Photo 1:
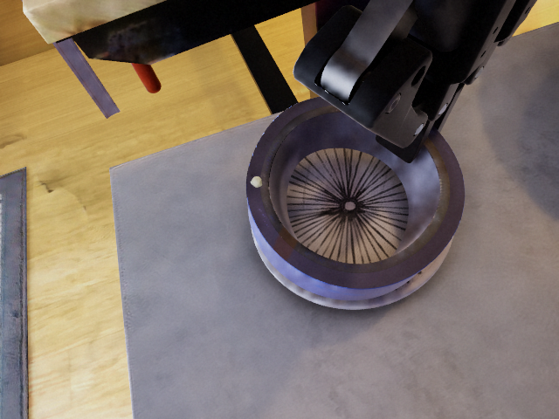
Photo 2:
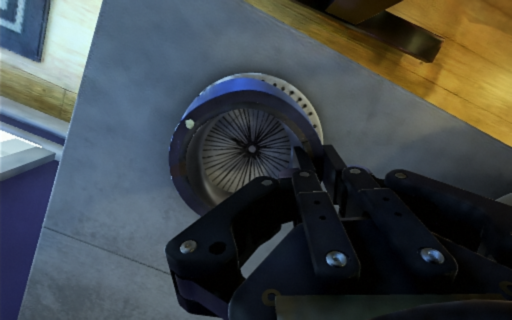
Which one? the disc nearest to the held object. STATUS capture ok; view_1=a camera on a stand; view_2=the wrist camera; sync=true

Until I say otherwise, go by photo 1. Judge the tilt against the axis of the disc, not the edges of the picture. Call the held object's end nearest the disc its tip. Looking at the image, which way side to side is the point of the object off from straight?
Left
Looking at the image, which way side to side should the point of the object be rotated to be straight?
Right
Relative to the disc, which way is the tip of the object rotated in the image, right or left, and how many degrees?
Left, 6 degrees
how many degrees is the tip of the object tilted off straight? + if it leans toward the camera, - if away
-7°
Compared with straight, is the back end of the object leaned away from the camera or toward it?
Toward the camera
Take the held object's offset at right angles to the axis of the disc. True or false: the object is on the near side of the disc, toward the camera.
True
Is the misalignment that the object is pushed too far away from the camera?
No
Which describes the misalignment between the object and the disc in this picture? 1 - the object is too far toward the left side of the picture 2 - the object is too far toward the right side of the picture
1
